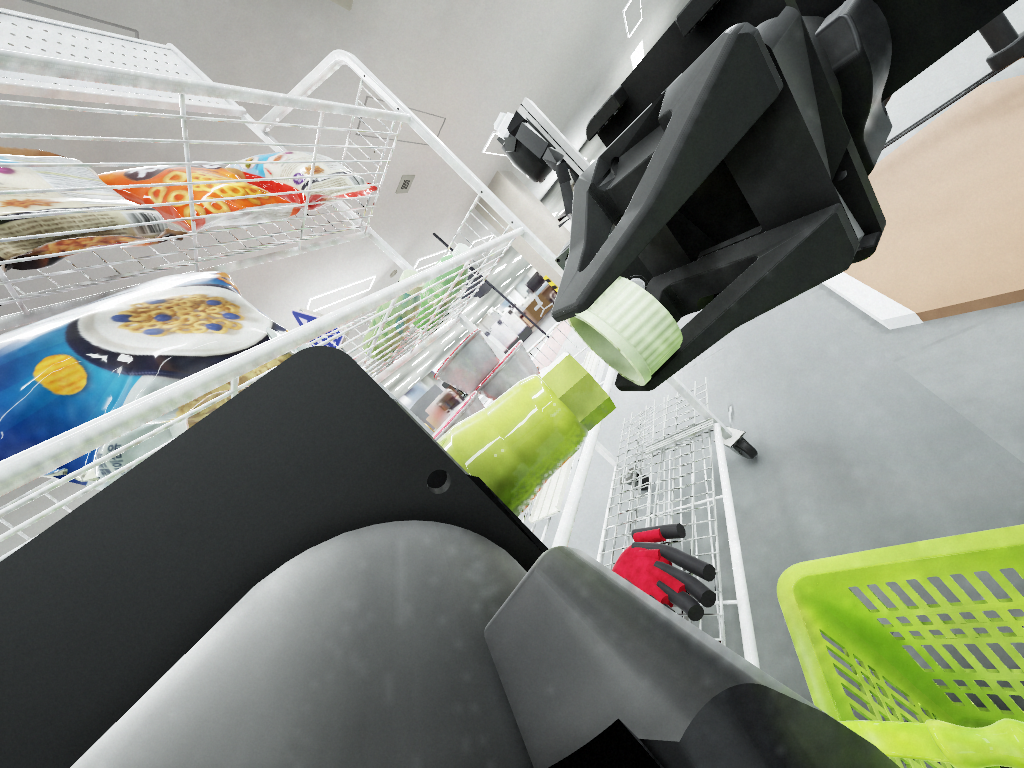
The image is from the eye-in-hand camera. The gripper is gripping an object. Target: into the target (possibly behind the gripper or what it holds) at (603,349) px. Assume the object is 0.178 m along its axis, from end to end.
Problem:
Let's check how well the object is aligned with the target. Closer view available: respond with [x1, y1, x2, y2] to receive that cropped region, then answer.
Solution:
[460, 240, 760, 540]
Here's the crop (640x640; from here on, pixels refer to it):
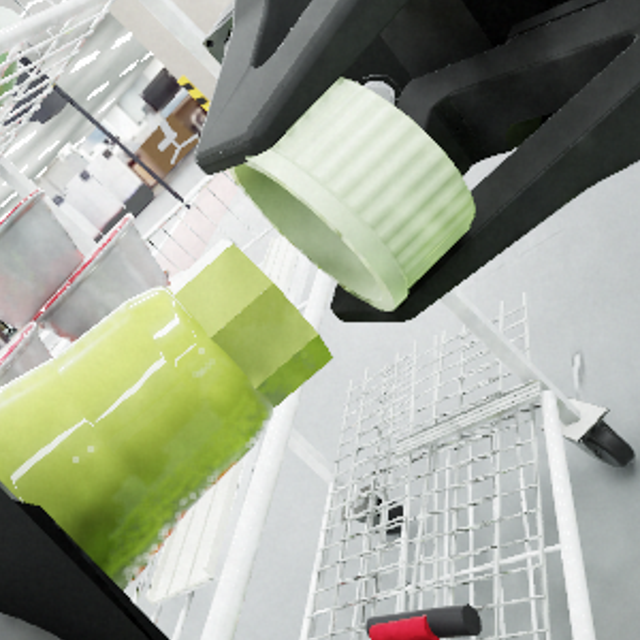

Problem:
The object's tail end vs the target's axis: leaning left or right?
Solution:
Left

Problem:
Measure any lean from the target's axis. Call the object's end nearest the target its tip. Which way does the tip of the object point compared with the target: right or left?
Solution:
Right

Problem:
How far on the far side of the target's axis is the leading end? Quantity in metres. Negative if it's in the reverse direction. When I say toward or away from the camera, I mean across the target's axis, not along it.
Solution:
0.0149
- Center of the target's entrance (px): (306, 232)
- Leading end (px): (276, 296)
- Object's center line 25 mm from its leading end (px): (163, 395)
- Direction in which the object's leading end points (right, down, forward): [0.74, -0.67, -0.10]
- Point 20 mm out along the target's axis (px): (209, 332)
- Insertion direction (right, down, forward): [0.69, -0.72, -0.09]
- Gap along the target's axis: 0.0082 m
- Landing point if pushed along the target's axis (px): (311, 260)
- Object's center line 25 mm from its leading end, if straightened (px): (171, 403)
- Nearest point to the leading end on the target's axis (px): (265, 274)
